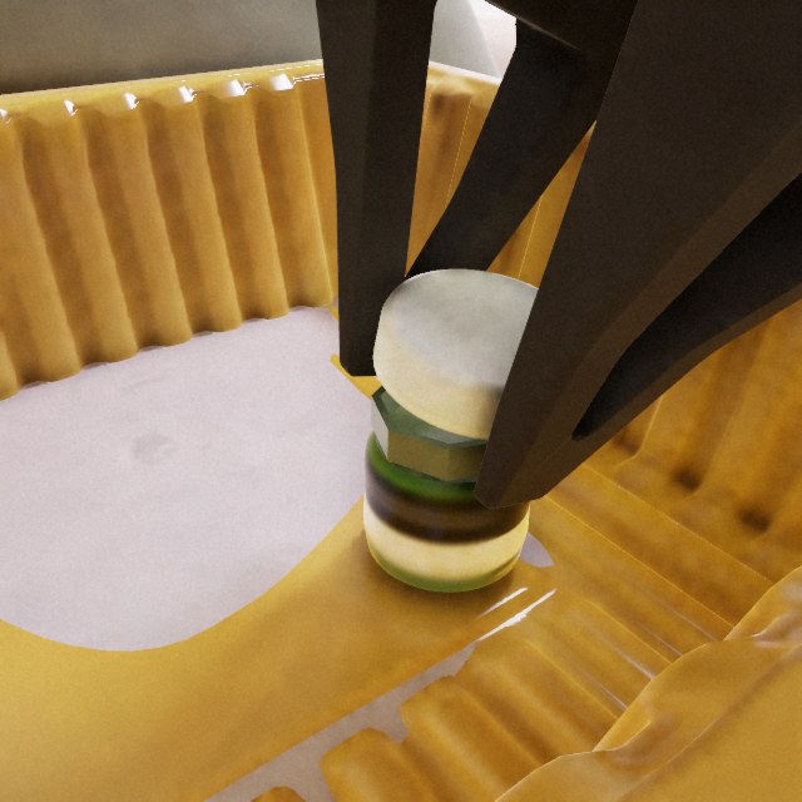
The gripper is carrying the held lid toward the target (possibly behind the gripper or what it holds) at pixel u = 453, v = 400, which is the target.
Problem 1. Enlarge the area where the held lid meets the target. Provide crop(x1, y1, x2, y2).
crop(300, 290, 690, 680)
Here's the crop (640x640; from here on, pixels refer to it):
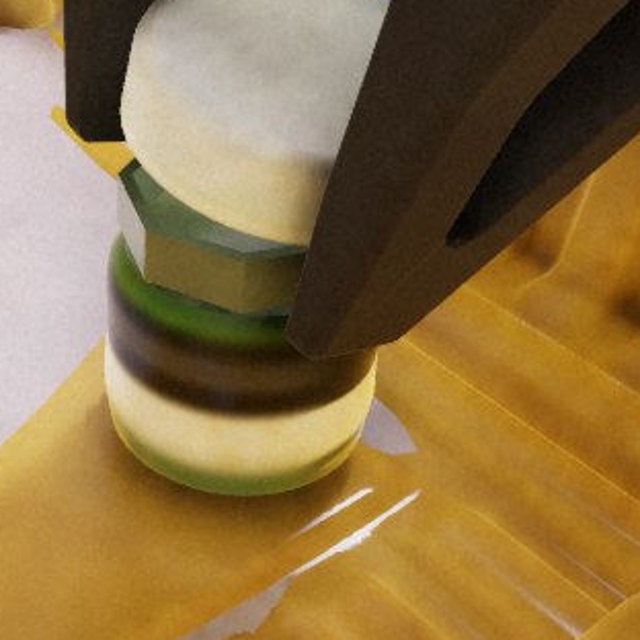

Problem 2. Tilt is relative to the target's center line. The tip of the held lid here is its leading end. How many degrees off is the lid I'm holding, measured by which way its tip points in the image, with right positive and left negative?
-10°

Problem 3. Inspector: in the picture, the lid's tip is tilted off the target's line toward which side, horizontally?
Left

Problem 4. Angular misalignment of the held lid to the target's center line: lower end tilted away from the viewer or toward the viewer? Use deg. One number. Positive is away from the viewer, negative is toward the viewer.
6

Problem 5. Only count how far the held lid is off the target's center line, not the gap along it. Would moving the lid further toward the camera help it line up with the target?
No
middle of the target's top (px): x=251, y=181
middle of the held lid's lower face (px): x=288, y=132
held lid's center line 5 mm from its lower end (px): x=300, y=91
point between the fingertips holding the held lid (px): x=220, y=231
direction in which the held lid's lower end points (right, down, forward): [-0.16, 0.76, 0.64]
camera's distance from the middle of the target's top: 13.3 cm
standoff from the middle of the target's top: 8 mm
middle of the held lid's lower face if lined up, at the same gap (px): x=254, y=114
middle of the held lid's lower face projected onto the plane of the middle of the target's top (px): x=284, y=201
